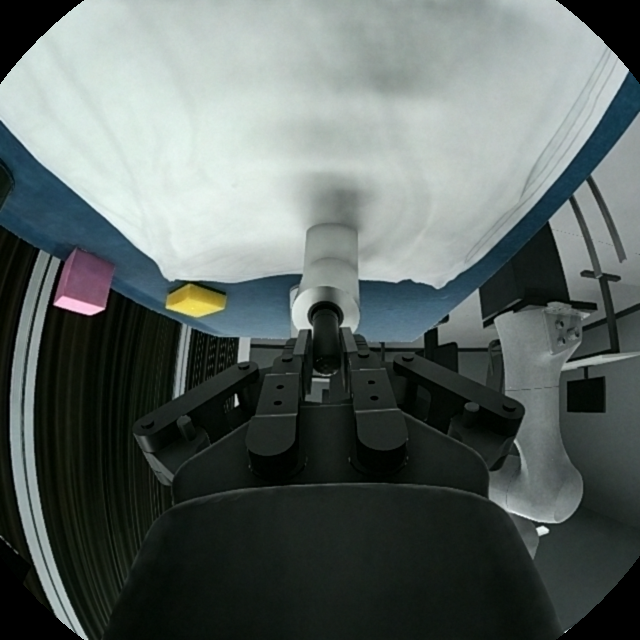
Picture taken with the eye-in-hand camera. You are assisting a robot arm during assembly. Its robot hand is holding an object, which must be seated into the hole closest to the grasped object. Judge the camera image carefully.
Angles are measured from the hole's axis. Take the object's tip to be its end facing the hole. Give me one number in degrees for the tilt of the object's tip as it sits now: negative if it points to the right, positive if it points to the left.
+6°

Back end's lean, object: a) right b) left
a
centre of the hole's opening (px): [325, 316]
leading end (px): [325, 319]
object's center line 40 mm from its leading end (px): [326, 360]
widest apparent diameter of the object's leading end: 25 px
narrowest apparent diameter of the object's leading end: 21 px
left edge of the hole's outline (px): [310, 314]
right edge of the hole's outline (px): [340, 318]
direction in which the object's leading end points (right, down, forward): [-0.01, -0.54, 0.84]
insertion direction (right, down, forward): [0.09, -0.55, 0.83]
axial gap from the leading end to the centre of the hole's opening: 4 mm
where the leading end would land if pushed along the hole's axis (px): [325, 316]
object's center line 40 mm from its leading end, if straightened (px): [319, 361]
